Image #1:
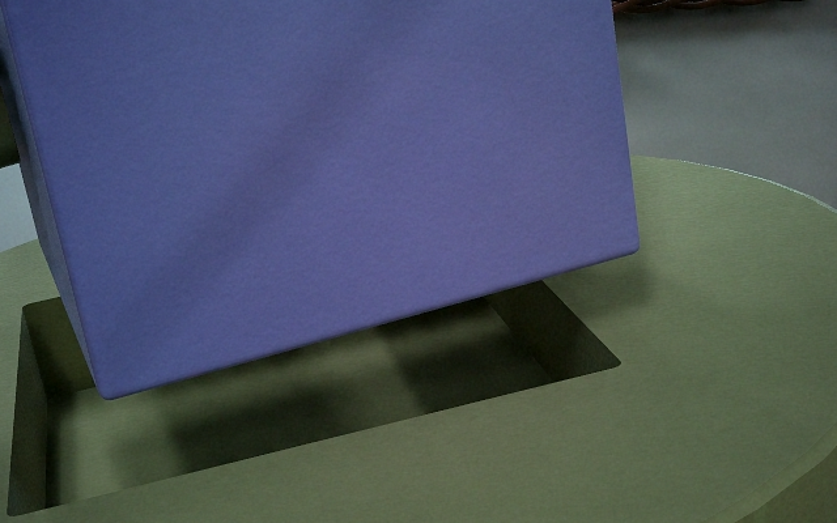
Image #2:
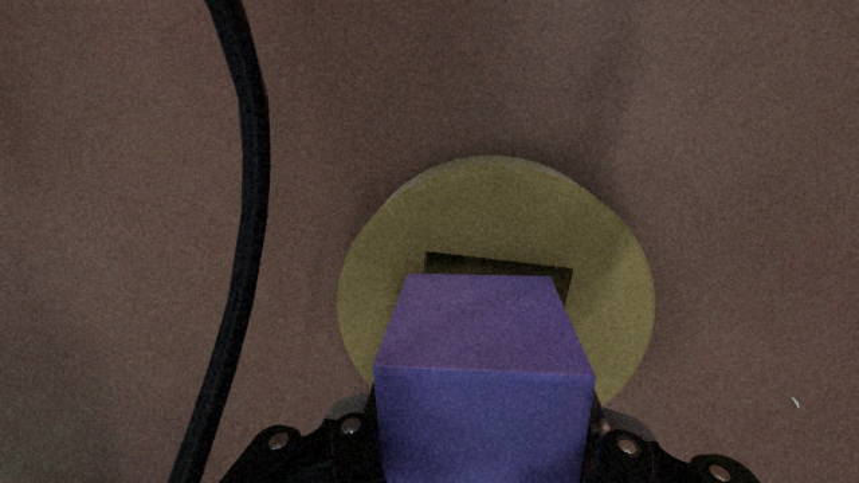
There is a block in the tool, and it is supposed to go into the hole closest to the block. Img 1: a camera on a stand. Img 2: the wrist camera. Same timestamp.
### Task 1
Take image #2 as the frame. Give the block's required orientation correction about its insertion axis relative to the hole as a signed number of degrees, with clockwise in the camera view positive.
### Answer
7°
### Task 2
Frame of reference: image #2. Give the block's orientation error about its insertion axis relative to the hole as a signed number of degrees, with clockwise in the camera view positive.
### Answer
-7°
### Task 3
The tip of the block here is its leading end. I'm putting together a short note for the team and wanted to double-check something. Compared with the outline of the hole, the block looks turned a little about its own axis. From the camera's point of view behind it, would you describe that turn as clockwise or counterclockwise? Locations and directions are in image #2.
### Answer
Counterclockwise
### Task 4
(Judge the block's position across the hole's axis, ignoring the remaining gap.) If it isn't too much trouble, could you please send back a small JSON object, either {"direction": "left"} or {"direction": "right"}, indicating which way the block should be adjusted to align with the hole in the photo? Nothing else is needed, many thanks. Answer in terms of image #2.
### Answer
{"direction": "right"}
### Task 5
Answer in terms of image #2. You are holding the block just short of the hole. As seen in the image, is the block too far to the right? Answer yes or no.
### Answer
No
